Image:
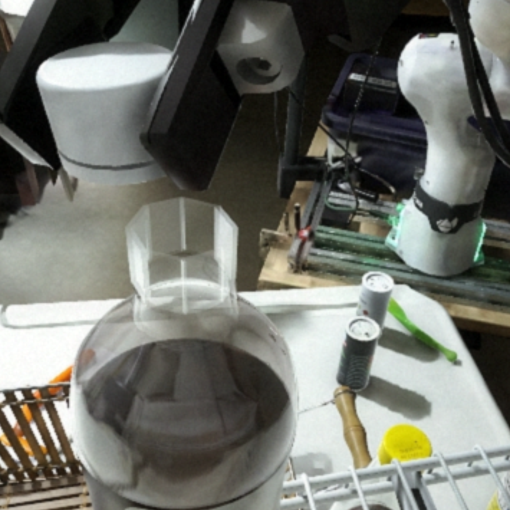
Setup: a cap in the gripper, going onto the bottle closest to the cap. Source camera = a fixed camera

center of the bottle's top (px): (182, 226)
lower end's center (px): (131, 151)
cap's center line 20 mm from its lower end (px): (112, 65)
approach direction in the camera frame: [-0.13, 0.74, 0.66]
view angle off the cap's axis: 65°
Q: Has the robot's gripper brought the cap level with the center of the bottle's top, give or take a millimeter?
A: no
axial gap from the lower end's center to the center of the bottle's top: 15 mm
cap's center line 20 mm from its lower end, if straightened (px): (123, 67)
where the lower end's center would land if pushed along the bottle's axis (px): (136, 206)
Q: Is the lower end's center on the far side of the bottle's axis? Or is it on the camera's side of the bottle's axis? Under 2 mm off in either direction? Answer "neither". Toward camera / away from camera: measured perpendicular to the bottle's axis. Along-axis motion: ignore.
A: far side
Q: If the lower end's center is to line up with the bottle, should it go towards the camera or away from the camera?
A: towards
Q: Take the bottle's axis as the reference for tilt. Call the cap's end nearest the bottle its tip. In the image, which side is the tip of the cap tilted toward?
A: Right
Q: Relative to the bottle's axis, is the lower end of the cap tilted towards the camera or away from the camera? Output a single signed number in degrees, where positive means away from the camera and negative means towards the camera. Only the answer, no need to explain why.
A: -3
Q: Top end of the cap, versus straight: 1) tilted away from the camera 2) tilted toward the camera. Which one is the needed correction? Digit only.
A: 2
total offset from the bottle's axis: 14 mm
